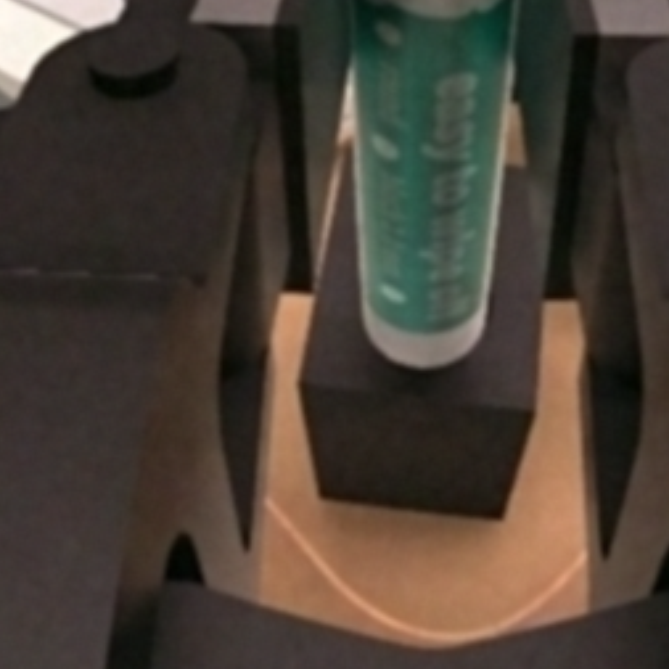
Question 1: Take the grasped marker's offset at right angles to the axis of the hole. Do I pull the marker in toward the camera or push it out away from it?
Push it out away from the camera, 9.4 mm.
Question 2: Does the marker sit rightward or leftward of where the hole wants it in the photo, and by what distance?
Leftward, 1.2 mm
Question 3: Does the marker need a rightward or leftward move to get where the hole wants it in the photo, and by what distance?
Rightward, 1.2 mm
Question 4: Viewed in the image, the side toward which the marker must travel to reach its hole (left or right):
Right
